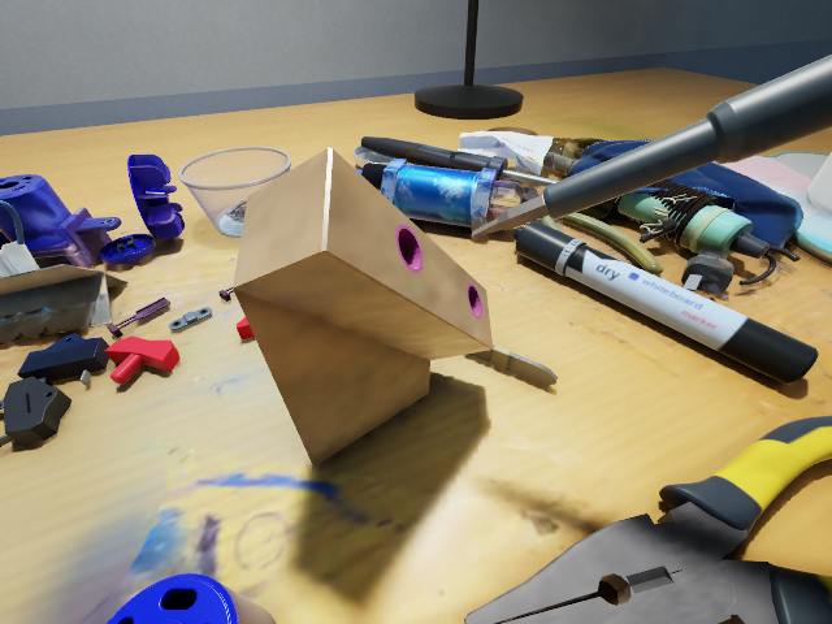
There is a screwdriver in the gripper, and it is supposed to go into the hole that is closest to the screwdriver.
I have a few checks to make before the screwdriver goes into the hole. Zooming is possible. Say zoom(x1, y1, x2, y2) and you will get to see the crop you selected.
zoom(360, 100, 660, 400)
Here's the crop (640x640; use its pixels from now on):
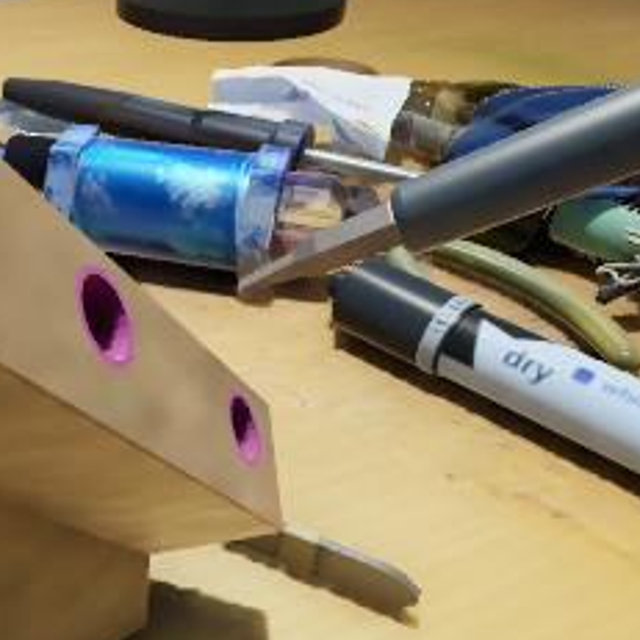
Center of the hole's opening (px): (106, 316)
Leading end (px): (238, 287)
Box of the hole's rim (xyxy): [81, 273, 129, 359]
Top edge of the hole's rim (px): (91, 273)
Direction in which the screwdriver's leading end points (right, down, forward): [-0.84, 0.26, 0.48]
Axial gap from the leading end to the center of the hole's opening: 12 mm
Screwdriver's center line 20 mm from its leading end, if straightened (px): (427, 221)
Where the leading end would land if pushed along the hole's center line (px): (146, 319)

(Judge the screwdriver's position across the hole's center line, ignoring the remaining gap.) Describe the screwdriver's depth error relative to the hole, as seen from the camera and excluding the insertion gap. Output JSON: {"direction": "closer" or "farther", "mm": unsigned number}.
{"direction": "farther", "mm": 10}

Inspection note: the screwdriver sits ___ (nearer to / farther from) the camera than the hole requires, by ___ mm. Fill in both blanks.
Farther from, 10 mm

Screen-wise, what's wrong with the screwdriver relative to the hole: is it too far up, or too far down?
It's too far down on the screen.
